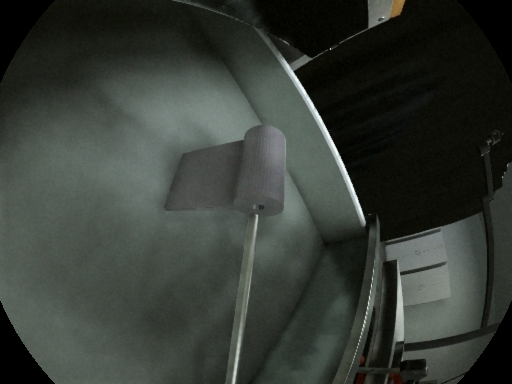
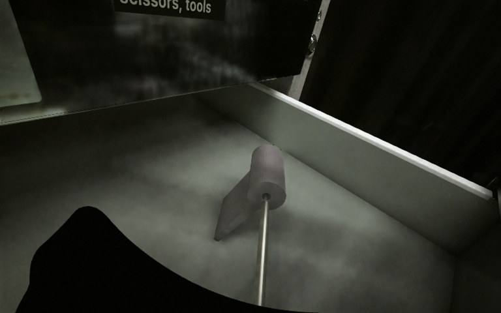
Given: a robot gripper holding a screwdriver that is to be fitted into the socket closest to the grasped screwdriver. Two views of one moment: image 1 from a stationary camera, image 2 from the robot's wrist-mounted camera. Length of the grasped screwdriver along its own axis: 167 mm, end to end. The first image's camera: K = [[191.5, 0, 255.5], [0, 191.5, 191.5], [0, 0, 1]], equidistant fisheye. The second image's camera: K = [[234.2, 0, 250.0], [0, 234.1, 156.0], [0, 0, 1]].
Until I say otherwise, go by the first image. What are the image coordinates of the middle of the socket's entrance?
(258, 207)
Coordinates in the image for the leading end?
(254, 214)
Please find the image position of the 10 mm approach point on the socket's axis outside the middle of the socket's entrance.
(256, 229)
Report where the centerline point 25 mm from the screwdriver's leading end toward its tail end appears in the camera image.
(246, 272)
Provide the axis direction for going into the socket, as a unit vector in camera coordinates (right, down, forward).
[0.09, -0.87, 0.48]
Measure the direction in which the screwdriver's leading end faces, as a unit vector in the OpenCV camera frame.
[0.12, -0.87, 0.48]
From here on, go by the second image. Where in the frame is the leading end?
(265, 202)
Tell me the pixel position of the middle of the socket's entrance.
(266, 196)
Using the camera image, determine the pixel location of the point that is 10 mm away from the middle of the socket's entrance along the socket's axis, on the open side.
(265, 209)
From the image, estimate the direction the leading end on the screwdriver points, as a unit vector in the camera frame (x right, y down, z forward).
[0.10, -0.57, 0.82]
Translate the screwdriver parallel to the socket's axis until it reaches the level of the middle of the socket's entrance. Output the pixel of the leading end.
(265, 199)
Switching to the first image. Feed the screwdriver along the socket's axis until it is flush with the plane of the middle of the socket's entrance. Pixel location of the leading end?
(255, 208)
